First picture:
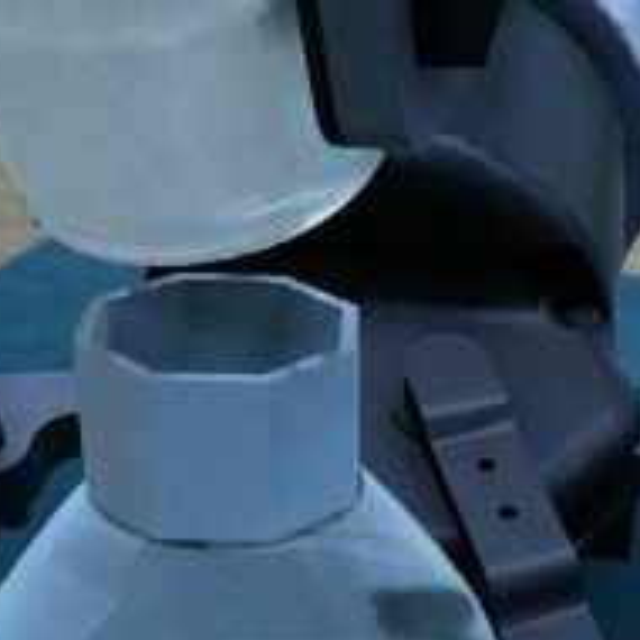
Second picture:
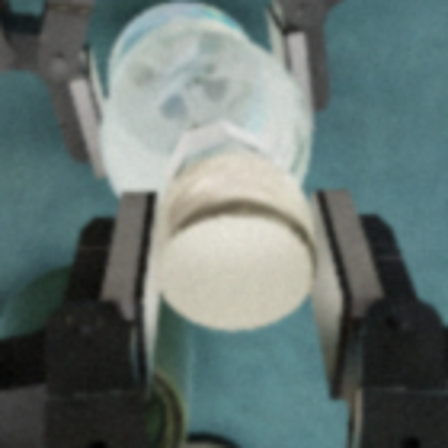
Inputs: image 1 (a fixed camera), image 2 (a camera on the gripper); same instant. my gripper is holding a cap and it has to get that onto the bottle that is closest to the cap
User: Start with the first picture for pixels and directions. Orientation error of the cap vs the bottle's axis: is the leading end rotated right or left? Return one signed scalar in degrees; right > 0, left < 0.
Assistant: 11
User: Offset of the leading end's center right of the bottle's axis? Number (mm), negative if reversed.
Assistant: 0
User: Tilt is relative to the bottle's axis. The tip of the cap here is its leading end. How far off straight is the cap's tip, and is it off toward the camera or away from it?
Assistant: 15°, away from the camera
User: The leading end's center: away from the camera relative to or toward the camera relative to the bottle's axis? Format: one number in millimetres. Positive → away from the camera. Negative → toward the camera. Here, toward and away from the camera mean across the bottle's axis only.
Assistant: 0
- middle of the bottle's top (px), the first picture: (220, 323)
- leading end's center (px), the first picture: (209, 156)
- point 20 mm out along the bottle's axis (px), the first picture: (207, 91)
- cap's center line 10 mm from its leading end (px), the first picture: (177, 45)
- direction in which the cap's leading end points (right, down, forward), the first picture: [0.09, 0.65, 0.75]
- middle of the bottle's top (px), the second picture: (225, 191)
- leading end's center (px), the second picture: (233, 214)
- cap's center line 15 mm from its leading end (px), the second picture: (236, 263)
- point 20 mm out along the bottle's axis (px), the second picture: (236, 222)
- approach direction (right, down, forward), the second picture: [-0.05, -0.18, 0.98]
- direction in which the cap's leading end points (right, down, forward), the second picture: [0.03, -0.48, 0.88]
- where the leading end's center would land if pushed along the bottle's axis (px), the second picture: (225, 192)
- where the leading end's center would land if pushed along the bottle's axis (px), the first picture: (218, 323)
